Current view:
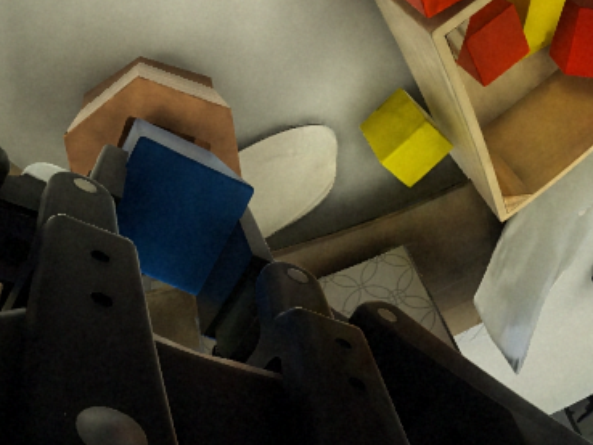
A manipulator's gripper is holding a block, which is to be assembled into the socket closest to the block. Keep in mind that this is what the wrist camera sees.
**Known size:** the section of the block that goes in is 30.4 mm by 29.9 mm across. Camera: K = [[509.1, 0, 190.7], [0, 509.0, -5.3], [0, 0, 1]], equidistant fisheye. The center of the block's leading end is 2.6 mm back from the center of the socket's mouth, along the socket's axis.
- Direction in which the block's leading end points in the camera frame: [-0.12, 0.18, 0.98]
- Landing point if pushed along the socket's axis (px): [156, 171]
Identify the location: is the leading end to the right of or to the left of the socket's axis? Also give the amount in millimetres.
Right, 0.3 mm
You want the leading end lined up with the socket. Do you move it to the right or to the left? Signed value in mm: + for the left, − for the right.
+0.3
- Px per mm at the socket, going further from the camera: 2.7
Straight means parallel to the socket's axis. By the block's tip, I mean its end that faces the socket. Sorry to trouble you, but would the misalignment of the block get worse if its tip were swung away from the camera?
Yes
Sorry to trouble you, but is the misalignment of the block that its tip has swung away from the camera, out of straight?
Yes
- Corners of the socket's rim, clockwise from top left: [128, 114], [212, 143], [181, 221], [99, 194]
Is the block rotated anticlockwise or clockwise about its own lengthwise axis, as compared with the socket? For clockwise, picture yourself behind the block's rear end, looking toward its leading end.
Clockwise
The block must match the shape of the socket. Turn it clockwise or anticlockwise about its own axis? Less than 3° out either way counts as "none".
Anticlockwise
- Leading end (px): [156, 173]
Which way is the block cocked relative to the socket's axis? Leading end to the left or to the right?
Left
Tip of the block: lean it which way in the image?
Right
